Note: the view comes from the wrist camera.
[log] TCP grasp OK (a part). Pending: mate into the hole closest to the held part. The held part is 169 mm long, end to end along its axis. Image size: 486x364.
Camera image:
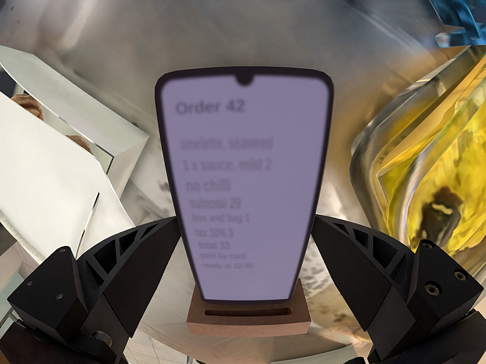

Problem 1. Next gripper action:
Tilt the part's rear end 8.7 degrees away from the camera, pivoting on its leading end. Shift the part 0.2 cm right and 0.3 cm towards the camera. Then guide it straight in.
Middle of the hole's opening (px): (248, 312)
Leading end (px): (246, 302)
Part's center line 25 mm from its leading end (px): (245, 287)
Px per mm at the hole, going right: 1.1
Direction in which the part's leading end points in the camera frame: [0.01, 0.87, 0.50]
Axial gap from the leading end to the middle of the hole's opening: 1.2 cm
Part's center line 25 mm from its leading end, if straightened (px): (245, 284)
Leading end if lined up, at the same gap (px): (248, 305)
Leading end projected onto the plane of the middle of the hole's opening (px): (246, 310)
